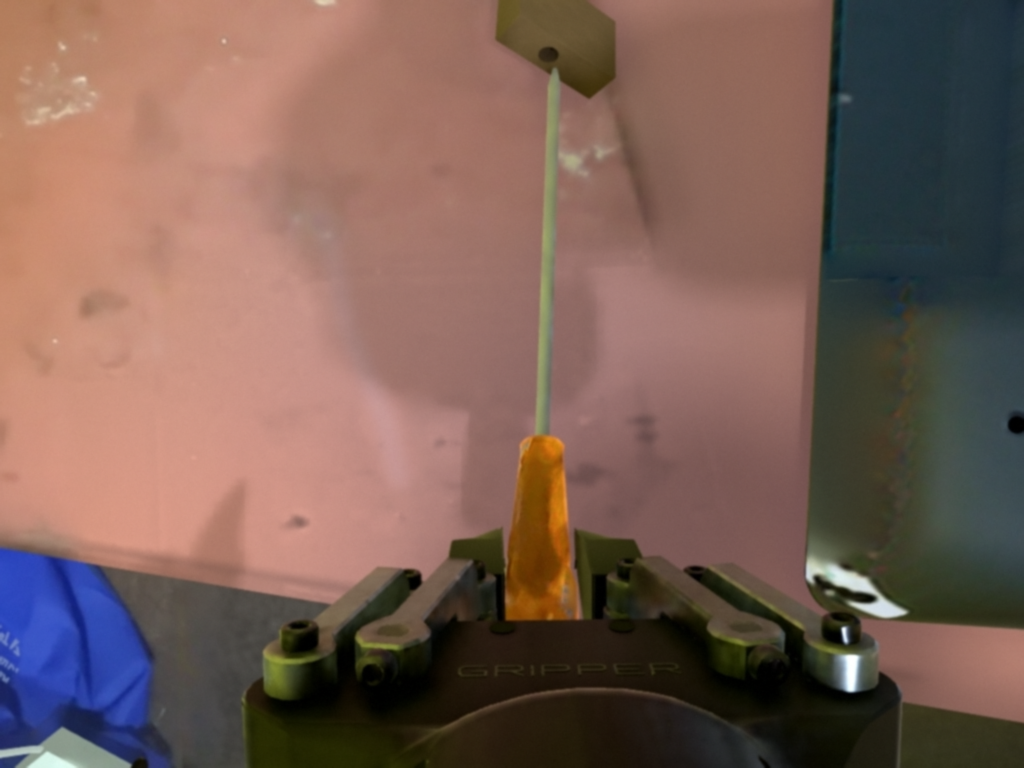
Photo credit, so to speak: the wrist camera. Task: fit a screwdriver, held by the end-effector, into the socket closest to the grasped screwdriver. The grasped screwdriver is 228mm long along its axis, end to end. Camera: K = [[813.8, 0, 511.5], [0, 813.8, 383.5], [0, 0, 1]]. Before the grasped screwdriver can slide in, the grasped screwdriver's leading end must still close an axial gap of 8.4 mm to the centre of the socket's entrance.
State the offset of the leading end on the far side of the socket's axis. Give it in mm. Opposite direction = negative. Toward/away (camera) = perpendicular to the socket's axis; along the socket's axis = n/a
-2
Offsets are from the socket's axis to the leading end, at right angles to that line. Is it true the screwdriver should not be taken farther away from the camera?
No
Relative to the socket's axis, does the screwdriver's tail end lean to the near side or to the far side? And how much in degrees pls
Far side, 2°
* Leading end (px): [554, 69]
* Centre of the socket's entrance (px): [548, 54]
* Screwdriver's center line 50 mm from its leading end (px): [550, 187]
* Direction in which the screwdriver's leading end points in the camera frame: [0.05, -0.93, 0.38]
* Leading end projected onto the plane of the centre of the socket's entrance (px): [555, 51]
